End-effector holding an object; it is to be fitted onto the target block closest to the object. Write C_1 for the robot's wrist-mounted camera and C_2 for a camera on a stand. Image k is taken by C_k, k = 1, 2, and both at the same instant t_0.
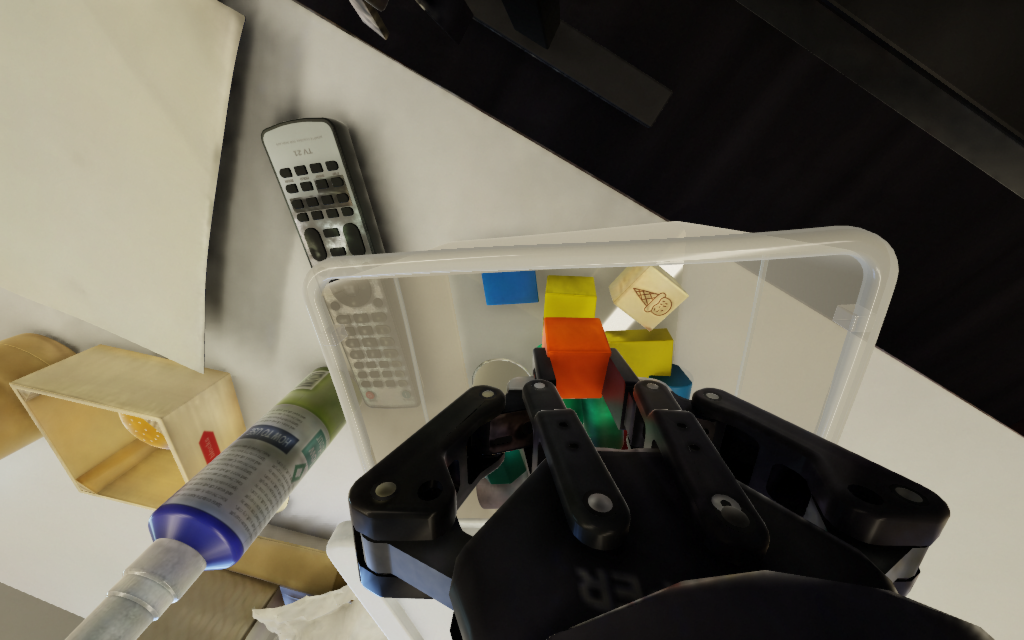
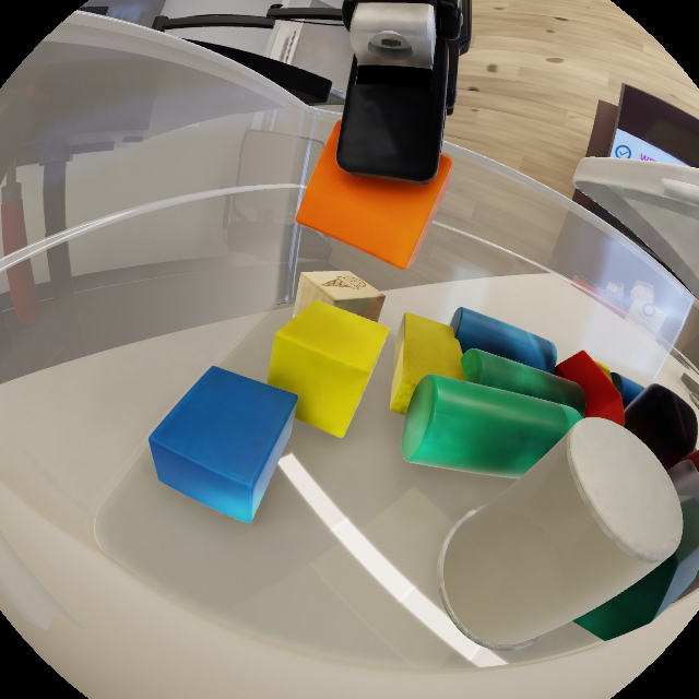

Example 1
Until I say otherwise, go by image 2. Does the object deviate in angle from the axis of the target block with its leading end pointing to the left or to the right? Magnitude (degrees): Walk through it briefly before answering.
Leading end at (360, 245)
10 mm back along its center line: (374, 213)
If it were straight, that would be at (369, 211)
The difference has a component of 5.8 px to the right
At about 3.67 px/mm, that's 5.8 / 3.67 = 1.6 mm
Its back end leans asin(1.6 / 10) = 9° that way, so its leading end points to the left
Final answer: Left, 9°
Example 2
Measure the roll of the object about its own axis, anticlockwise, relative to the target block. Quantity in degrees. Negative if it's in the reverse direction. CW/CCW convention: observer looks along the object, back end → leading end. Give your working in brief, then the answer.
Across its leading end, its midline runs from (314, 224) to (408, 268)
Matched to the target block, that would run from (313, 224) to (409, 268)
So it's rolled about 1° clockwise
Final answer: -1
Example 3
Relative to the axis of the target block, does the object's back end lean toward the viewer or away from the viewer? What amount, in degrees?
Away, 7°
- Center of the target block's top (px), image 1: (568, 317)
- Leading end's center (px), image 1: (568, 340)
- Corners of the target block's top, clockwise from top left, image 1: (544, 293), (597, 296), (592, 341), (542, 337)
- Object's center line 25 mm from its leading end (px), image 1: (577, 372)
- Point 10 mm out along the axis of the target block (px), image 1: (568, 325)
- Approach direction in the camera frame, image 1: [0.14, -0.44, 0.89]
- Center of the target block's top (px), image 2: (338, 328)
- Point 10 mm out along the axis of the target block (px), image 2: (345, 300)
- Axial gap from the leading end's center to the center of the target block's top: 27.7 mm
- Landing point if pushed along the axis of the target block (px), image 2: (338, 328)
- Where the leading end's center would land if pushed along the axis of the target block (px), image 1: (568, 317)
